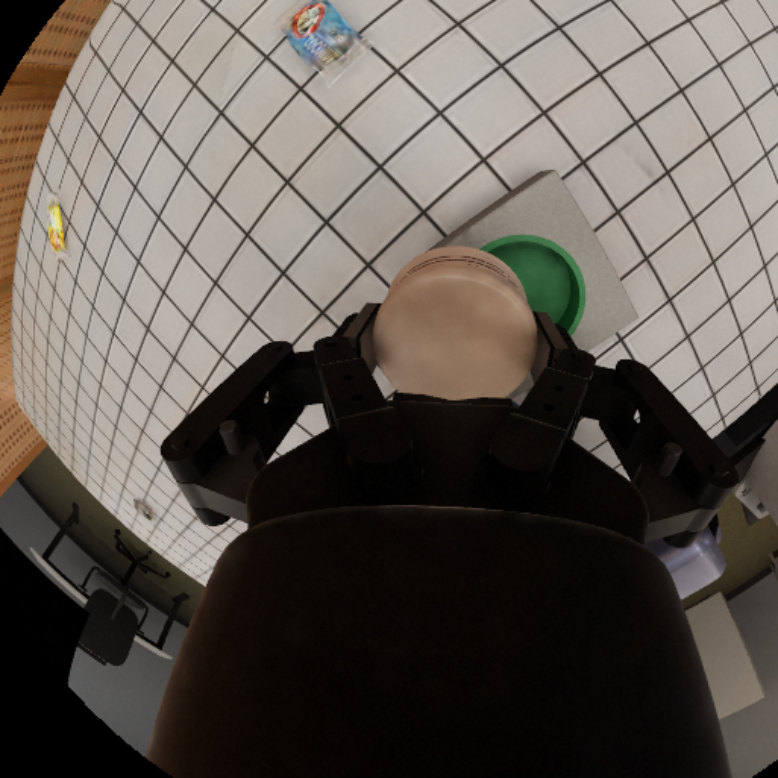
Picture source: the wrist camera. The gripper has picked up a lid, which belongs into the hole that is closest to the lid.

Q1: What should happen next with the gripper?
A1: Tilt the lid's tail end 3° right and 6° closer to the camera, pivoting on its leading end. Shift the lid 32 mm right and 13 mm farther from the camera. Then push it straight in.

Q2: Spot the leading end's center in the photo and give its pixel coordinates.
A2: [456, 314]

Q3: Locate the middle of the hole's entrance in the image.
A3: [521, 302]

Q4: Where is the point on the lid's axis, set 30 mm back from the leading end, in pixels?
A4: [454, 350]

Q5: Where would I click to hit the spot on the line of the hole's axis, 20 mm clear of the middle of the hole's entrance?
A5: [527, 315]

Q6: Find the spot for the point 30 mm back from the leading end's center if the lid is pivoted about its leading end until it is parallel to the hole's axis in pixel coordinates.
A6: [456, 343]

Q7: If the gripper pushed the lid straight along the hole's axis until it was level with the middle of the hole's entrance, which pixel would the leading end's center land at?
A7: [456, 294]
